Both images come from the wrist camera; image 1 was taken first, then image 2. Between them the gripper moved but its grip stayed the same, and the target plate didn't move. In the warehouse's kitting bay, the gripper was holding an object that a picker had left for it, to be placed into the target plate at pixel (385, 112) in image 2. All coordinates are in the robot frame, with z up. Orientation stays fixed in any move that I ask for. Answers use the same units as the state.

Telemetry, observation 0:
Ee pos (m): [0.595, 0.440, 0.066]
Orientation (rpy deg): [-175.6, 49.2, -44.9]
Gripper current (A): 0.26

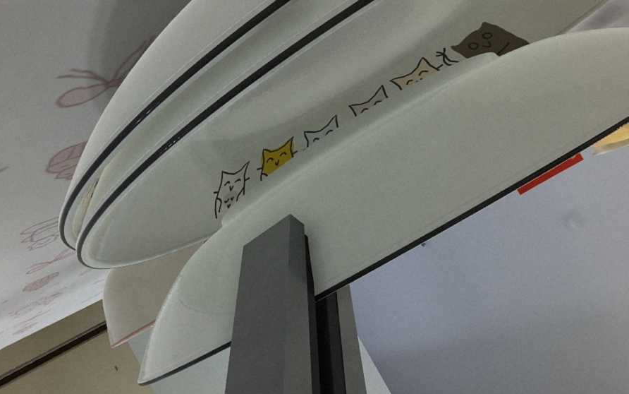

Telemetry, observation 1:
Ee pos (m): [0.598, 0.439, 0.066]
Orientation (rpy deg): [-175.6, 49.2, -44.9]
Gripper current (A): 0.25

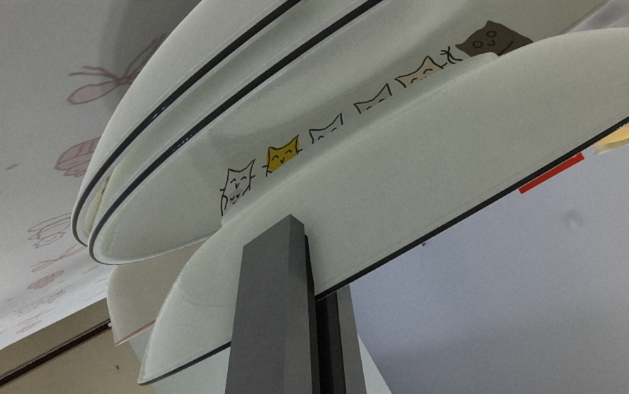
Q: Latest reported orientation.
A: [-175.6, 49.2, -44.9]
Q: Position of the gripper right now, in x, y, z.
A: [0.598, 0.439, 0.066]
